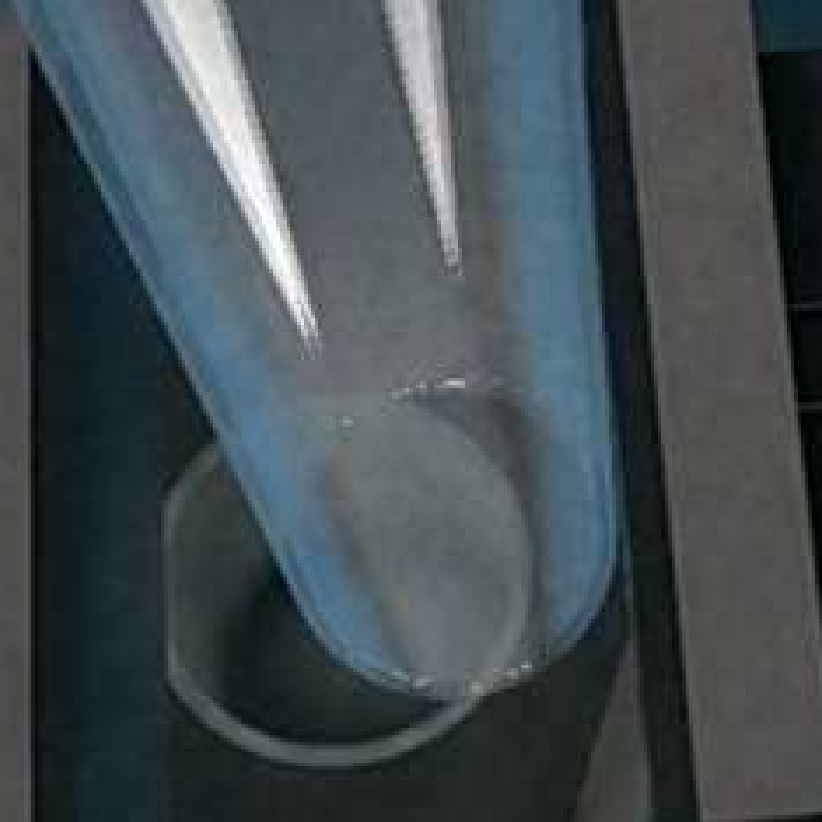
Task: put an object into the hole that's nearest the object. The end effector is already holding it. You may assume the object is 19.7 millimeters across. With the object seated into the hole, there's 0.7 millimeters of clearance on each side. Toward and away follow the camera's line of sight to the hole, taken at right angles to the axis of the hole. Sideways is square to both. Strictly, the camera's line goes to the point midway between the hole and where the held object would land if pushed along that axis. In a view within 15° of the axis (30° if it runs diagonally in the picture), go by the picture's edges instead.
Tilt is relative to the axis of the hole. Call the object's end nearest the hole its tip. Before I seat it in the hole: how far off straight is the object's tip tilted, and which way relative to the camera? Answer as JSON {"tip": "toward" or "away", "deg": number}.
{"tip": "away", "deg": 4}
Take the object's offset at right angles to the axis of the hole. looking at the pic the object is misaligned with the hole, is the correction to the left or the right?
to the left
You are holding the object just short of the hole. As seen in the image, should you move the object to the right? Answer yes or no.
No
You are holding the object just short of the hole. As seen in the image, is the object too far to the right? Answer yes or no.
Yes
